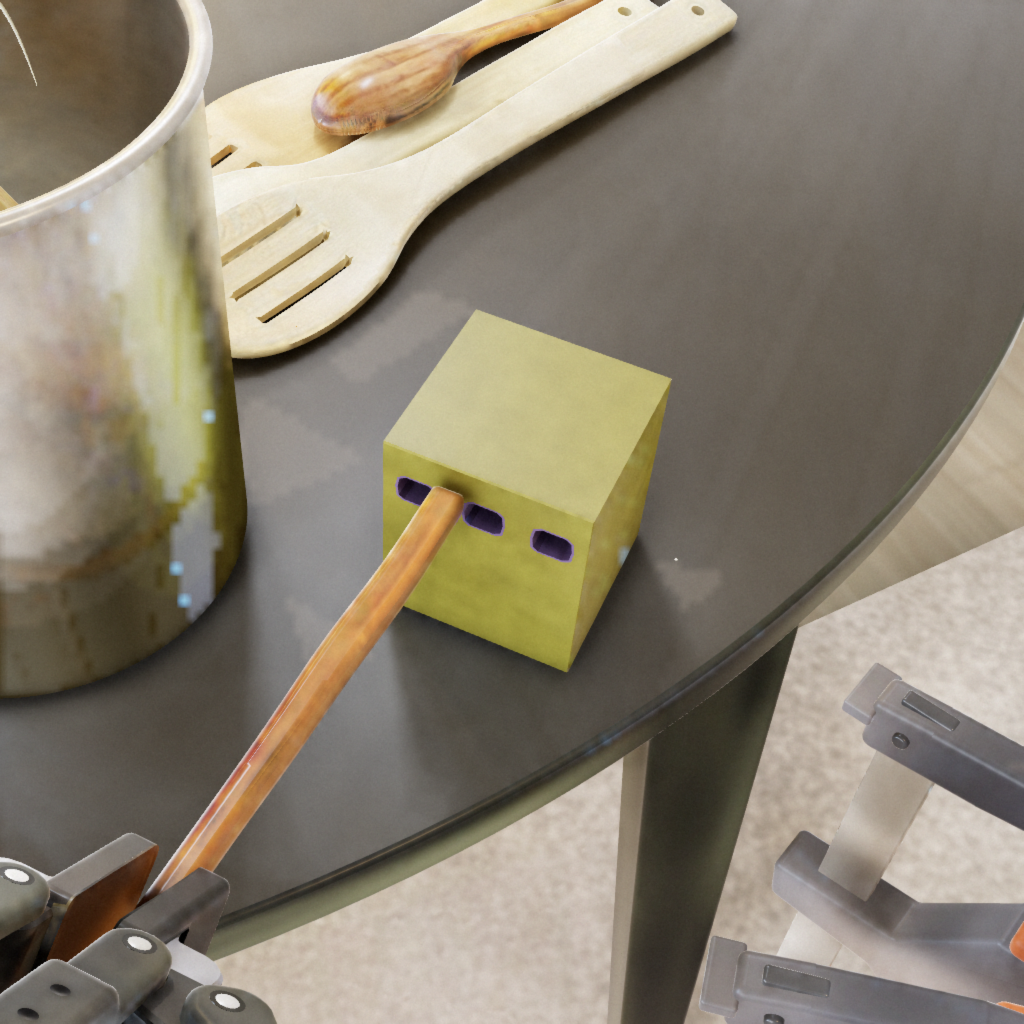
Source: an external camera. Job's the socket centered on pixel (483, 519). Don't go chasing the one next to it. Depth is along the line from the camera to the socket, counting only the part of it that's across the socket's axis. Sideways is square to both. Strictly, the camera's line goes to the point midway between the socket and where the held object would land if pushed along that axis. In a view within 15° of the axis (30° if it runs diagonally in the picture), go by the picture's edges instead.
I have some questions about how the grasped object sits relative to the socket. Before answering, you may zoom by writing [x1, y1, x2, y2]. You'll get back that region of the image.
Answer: [360, 410, 580, 630]
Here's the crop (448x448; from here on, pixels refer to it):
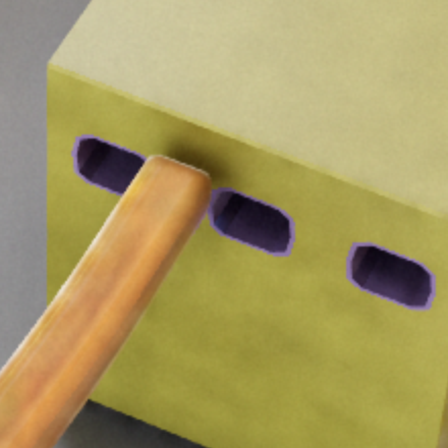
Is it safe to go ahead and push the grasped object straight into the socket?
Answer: Not yet. Tilt the grasped object's back end 6 degrees further from the camera, pivoting on its leading end. Move the grasped object 10 mm to the right and 4 mm further from the camera. Then push it straight in.
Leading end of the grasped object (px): x=182, y=177
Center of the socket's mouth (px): x=251, y=221
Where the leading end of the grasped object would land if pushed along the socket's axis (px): x=191, y=164
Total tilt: 6 degrees
